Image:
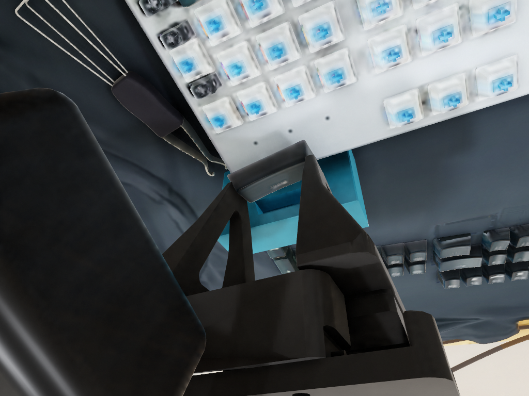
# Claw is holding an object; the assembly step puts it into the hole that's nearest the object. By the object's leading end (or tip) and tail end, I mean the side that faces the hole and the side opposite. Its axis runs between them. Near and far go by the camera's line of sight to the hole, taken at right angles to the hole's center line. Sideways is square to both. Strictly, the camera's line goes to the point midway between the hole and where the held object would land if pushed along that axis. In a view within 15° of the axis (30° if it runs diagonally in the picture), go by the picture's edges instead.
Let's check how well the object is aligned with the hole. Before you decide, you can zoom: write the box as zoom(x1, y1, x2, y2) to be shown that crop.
zoom(210, 100, 380, 270)
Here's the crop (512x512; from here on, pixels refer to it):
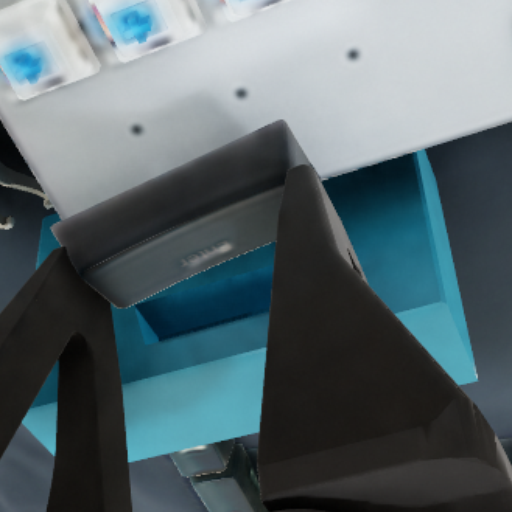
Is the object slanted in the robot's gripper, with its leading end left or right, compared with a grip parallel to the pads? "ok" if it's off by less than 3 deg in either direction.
ok
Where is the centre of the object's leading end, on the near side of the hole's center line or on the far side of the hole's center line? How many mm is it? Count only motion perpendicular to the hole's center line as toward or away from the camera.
near side, 5.9 mm
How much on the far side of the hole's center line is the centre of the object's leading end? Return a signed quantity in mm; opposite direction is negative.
-5.9
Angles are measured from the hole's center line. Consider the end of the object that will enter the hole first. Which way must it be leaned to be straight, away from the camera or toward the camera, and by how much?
Toward the camera, 9.7°
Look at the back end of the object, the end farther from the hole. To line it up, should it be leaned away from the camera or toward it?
Away
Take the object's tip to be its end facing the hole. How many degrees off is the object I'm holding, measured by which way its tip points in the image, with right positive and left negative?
5.2°
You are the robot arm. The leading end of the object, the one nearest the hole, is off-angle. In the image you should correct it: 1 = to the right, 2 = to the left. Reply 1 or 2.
2
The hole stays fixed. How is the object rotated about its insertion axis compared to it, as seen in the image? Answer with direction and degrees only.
counterclockwise 7.4 degrees
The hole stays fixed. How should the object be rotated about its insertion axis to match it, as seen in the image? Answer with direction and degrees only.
clockwise 7.4 degrees
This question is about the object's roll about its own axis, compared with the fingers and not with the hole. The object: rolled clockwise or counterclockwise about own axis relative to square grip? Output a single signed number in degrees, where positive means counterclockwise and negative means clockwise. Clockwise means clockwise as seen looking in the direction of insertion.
6.8
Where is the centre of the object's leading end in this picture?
(213, 252)
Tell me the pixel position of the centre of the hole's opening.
(239, 296)
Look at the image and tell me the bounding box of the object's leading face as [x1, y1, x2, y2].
[103, 187, 322, 312]
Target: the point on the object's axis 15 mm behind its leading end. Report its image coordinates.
(175, 206)
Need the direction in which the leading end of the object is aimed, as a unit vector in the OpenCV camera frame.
[0.44, 0.45, 0.78]
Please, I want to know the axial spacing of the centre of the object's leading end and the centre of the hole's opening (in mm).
18.0 mm
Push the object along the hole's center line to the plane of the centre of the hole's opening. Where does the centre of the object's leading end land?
(253, 315)
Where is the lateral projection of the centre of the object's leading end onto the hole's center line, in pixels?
(200, 233)
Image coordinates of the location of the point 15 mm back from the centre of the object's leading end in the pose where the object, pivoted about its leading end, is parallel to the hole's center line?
(176, 192)
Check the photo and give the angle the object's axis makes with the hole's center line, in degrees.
11.0 deg
